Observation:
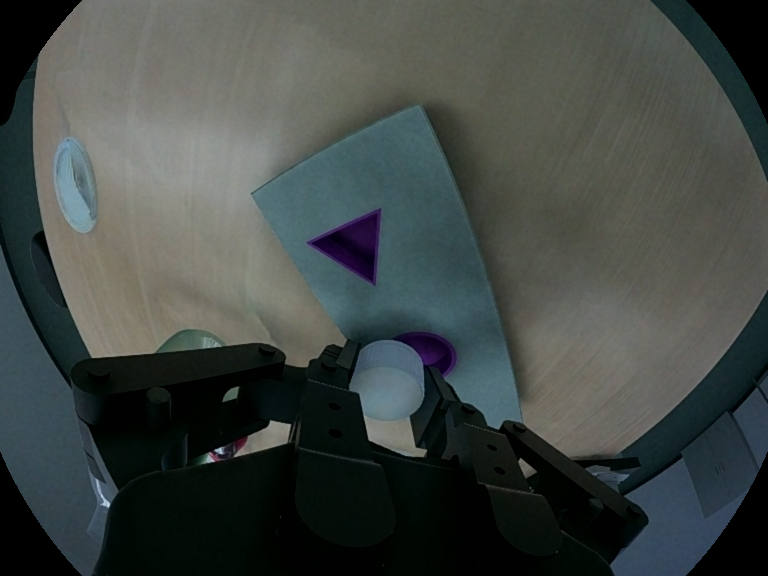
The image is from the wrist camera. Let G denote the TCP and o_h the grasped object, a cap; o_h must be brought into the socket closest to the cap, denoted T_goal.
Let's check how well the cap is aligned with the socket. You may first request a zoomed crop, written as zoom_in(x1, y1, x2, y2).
zoom_in(280, 260, 480, 460)
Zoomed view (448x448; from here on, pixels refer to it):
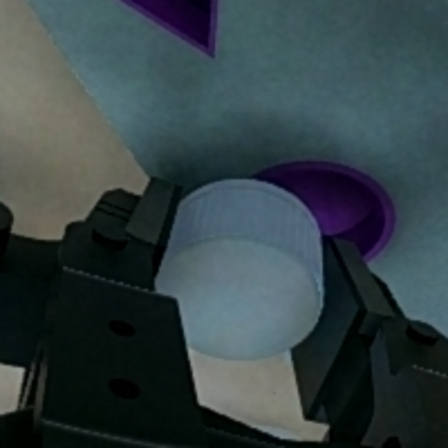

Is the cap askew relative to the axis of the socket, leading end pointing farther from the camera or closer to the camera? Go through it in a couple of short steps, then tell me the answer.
Leading end at (242, 246)
10 mm back along its center line: (239, 276)
If it were straight, that would be at (238, 286)
The difference has a component of 7.9 px closer to the camera
At about 3.29 px/mm, that's 7.9 / 3.29 = 2.4 mm
Its back end leans asin(2.4 / 10) = 14° that way, so its leading end points farther from the camera
=> Farther

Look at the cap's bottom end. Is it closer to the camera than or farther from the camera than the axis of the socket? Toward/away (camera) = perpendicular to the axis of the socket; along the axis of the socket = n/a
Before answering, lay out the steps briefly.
Leading end at (242, 246), socket at (309, 225)
Gap along the axis ≈ 10.5 mm
Pushed straight in, it lands at (246, 208)
Its miss has a component of 14.5 px closer to the camera
Scale that way ≈ 3.27 px/mm
Offset = 14.5 / 3.27 = 4.4 mm
=> Closer

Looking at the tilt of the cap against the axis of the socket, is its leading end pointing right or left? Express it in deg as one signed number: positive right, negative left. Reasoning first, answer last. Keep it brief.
Leading end at (242, 246)
10 mm back along its center line: (239, 276)
If it were straight, that would be at (238, 286)
The difference has a component of 0.5 px right
At about 5.45 px/mm, that's 0.5 / 5.45 = 0.1 mm
Its back end leans asin(0.1 / 10) = 1° that way, so its leading end points left
=> -1

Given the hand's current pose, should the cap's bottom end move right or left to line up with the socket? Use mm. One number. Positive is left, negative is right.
-13.2

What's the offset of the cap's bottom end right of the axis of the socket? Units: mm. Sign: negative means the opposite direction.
-13.2
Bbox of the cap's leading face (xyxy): [165, 178, 321, 305]
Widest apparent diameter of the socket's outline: 152 px
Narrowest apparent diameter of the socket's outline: 103 px
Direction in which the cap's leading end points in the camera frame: [0.08, -0.32, 0.94]
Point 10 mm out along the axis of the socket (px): (309, 261)
